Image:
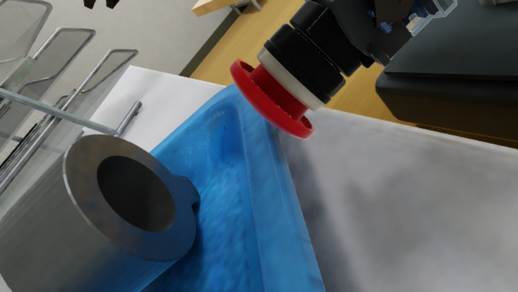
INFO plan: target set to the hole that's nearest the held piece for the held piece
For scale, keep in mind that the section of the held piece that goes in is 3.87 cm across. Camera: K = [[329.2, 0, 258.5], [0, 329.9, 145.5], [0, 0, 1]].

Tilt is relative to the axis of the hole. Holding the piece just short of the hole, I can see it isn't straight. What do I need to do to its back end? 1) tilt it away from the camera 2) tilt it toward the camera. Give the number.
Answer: 1
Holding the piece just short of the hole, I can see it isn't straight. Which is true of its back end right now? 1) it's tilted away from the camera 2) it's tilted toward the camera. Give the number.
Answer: 2
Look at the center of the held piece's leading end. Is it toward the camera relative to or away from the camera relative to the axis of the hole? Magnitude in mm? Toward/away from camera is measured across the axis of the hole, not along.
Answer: 12 mm toward
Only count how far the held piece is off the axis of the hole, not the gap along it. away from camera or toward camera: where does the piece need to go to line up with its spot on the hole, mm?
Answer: away from camera, 12 mm
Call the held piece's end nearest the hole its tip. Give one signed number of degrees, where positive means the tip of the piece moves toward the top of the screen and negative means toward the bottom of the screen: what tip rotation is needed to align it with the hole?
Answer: 6
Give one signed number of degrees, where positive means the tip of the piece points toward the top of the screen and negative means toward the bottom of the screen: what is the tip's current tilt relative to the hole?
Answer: -6
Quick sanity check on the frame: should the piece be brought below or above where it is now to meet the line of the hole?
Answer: Above
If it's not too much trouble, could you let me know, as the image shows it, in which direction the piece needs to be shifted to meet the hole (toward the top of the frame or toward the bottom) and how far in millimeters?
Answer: Toward the top of the frame, 9 mm
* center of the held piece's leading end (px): [262, 110]
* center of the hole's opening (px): [139, 192]
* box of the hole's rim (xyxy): [96, 155, 175, 231]
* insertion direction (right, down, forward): [-0.74, 0.63, 0.23]
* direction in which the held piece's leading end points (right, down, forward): [-0.66, 0.70, 0.27]
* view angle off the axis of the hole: 57°
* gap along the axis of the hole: 68 mm
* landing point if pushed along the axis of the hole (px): [141, 218]
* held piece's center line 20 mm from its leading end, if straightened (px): [303, 73]
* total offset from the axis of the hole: 15 mm
